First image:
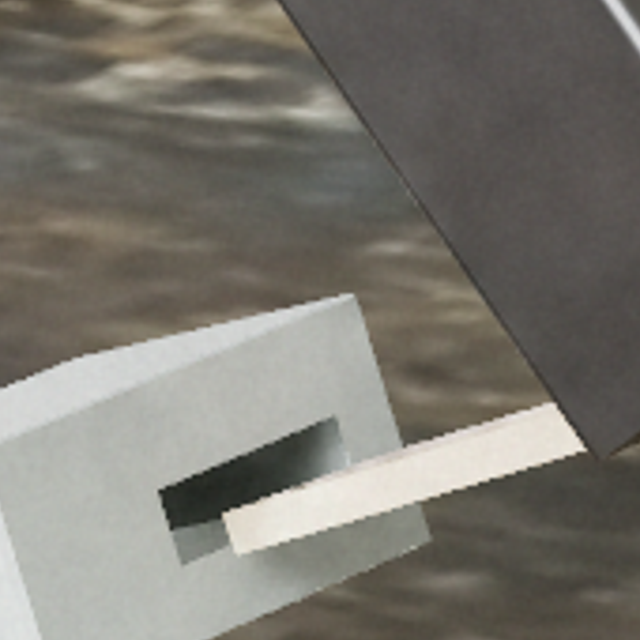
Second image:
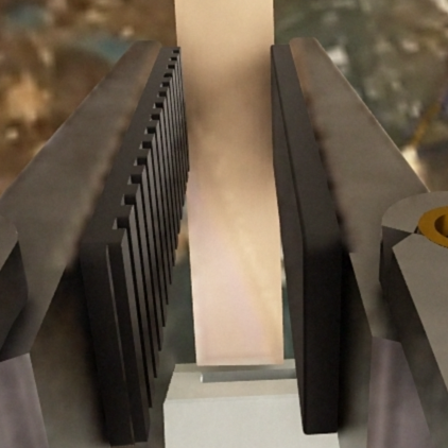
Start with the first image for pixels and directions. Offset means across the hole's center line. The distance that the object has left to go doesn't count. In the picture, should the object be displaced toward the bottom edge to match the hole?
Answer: No
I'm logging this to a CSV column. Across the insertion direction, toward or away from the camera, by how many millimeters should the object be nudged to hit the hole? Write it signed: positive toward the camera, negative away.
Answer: 2
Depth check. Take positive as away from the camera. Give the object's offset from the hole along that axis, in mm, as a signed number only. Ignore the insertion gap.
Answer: +2
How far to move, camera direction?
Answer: 2 mm toward the camera.
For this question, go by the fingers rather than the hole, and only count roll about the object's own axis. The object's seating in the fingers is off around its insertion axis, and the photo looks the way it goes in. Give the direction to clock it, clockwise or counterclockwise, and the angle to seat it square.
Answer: counterclockwise, 2°
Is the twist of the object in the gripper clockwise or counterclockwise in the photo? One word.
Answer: clockwise
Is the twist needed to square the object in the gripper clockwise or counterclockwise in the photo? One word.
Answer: counterclockwise
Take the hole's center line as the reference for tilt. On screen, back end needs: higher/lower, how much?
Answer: Lower, 4°
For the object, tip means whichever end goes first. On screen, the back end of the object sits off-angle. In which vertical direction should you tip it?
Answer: Down
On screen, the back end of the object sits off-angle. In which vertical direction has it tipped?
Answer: Up
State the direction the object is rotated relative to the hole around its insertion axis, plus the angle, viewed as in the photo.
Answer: clockwise, 2°
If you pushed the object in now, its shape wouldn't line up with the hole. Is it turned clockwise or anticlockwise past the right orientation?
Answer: It's turned clockwise past it.
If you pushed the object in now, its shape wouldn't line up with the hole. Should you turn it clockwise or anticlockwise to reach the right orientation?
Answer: Turn it anticlockwise.
